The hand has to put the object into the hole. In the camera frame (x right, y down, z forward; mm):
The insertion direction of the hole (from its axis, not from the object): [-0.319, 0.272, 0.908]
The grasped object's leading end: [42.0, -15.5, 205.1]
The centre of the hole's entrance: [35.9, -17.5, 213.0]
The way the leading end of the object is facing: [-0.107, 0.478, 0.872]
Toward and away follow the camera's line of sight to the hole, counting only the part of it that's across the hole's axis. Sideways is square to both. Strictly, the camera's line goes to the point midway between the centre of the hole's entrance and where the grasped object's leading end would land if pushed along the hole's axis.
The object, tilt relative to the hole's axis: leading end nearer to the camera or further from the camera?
further
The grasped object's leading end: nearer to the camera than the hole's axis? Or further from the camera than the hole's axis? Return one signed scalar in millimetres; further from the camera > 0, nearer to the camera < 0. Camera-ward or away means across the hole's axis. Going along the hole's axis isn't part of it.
0.2
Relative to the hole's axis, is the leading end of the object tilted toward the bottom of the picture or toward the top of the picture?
down
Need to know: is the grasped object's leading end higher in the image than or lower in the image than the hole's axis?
lower
